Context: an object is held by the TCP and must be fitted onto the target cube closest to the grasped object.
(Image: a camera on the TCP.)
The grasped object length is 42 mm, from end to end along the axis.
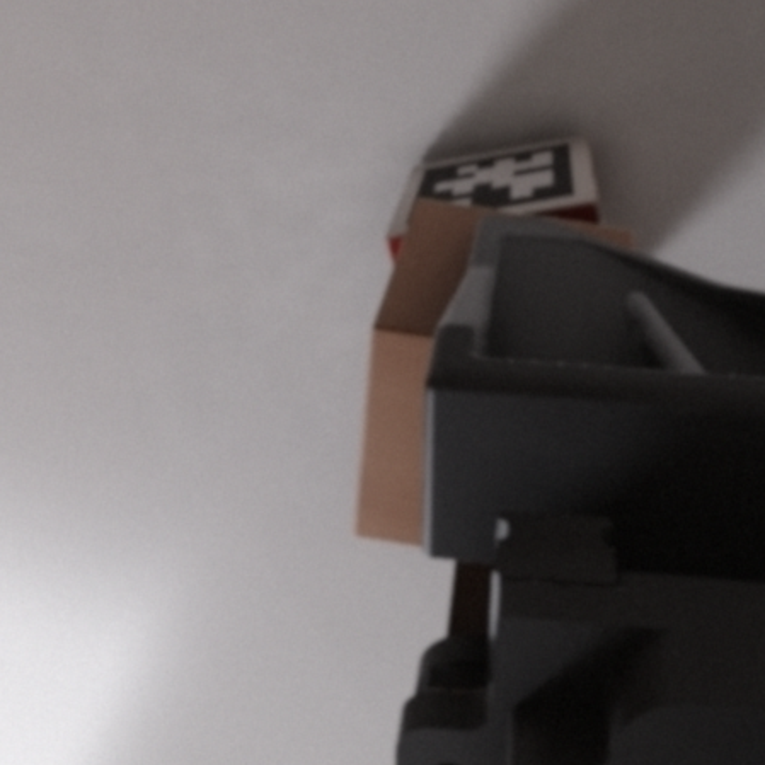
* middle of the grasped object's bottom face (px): [511, 304]
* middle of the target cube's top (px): [510, 315]
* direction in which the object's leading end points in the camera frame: [0.08, -0.39, 0.92]
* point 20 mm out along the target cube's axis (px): [507, 371]
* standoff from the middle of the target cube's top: 3 mm
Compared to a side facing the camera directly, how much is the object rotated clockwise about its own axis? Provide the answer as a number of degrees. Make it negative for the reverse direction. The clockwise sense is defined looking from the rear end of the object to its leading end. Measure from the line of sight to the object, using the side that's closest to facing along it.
3
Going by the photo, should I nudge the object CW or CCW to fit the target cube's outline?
Nudge it 20° CCW.
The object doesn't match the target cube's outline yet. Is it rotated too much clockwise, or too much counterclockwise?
It's rotated too much clockwise.
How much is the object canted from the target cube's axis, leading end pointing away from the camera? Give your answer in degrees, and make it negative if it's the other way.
-4
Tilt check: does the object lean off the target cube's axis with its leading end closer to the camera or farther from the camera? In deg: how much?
closer, 4 deg
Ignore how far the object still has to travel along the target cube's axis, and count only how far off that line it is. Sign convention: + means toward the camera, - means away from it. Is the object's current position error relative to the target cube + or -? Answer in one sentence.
The error is +.
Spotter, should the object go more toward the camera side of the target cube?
No
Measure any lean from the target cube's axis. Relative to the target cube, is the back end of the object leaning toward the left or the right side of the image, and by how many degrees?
Toward the left side, 2 degrees
